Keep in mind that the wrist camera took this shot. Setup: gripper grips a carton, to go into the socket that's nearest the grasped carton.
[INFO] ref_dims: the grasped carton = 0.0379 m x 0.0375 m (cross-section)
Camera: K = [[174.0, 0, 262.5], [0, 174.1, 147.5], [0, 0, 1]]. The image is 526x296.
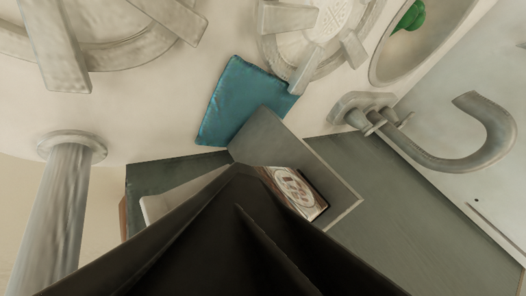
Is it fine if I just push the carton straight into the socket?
No. Tilt the carton's tail end 7 degrees up in the image, pivoting on its leading end. Then push it straight in.
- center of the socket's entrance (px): [296, 201]
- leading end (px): [293, 201]
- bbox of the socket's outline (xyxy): [268, 167, 331, 237]
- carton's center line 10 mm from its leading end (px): [287, 203]
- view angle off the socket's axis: 25 degrees
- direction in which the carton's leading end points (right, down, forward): [0.56, 0.11, 0.82]
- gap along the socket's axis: 7 mm
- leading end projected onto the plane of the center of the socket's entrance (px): [296, 201]
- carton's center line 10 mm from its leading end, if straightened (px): [287, 201]
